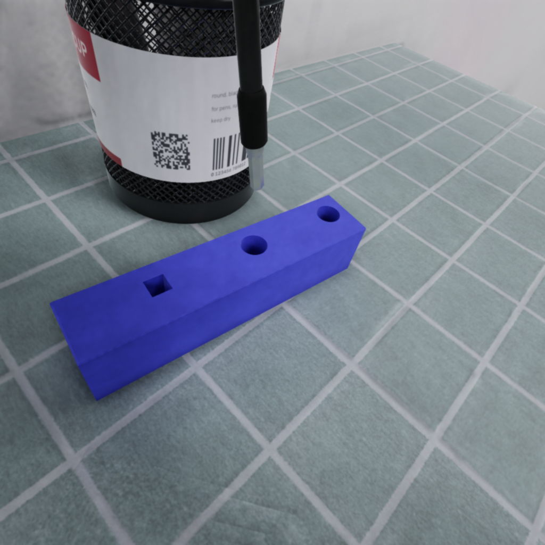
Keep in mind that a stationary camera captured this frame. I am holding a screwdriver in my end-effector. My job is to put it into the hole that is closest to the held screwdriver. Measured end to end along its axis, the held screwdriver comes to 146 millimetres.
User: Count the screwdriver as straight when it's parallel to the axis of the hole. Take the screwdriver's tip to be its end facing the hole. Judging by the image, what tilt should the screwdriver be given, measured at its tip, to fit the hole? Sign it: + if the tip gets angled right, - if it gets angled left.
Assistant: -10°

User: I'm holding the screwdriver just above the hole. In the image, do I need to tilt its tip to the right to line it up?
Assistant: No

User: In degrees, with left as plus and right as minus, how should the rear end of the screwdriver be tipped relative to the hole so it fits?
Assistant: -10°

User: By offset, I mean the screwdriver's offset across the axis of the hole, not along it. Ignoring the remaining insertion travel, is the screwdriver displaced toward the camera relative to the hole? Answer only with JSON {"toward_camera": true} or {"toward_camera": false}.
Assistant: {"toward_camera": true}

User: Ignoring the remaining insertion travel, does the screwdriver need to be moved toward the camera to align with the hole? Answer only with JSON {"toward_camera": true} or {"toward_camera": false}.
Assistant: {"toward_camera": false}

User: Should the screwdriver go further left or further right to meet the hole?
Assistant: right

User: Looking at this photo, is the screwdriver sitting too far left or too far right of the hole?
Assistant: It's sitting too far left.
